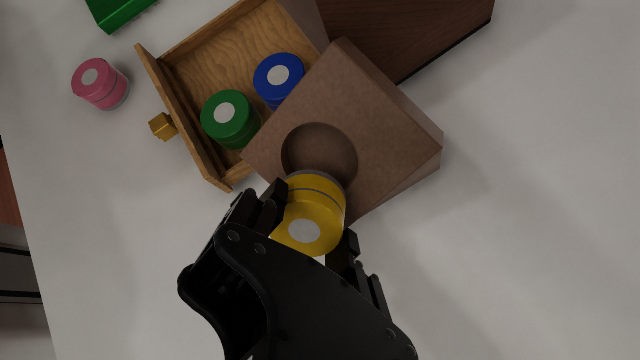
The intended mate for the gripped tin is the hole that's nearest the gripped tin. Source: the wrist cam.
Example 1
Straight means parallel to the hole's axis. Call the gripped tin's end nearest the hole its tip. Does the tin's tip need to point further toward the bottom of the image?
Yes
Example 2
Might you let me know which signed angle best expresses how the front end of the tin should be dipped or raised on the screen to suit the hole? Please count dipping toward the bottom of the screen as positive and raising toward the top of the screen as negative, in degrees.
+9.5°
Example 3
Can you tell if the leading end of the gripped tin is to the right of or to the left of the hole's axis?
Left
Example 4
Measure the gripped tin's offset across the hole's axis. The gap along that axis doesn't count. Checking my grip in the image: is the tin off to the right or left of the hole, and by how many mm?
Left, 2 mm
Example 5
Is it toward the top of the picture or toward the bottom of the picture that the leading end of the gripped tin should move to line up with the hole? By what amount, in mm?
19 mm up
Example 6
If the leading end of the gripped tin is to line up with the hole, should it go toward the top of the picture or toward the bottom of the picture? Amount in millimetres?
19 mm up
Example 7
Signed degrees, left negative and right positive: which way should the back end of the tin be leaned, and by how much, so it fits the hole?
-8.8°
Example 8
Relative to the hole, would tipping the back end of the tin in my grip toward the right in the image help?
No
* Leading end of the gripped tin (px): [311, 197]
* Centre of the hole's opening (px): [318, 160]
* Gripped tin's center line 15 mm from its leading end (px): [307, 215]
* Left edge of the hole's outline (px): [280, 156]
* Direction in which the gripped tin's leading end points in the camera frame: [0.12, -0.57, 0.81]
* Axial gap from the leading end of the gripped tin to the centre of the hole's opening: 8 mm
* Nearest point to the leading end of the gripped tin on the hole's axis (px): [314, 166]
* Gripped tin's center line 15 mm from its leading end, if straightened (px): [303, 210]
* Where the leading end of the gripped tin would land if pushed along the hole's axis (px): [315, 191]
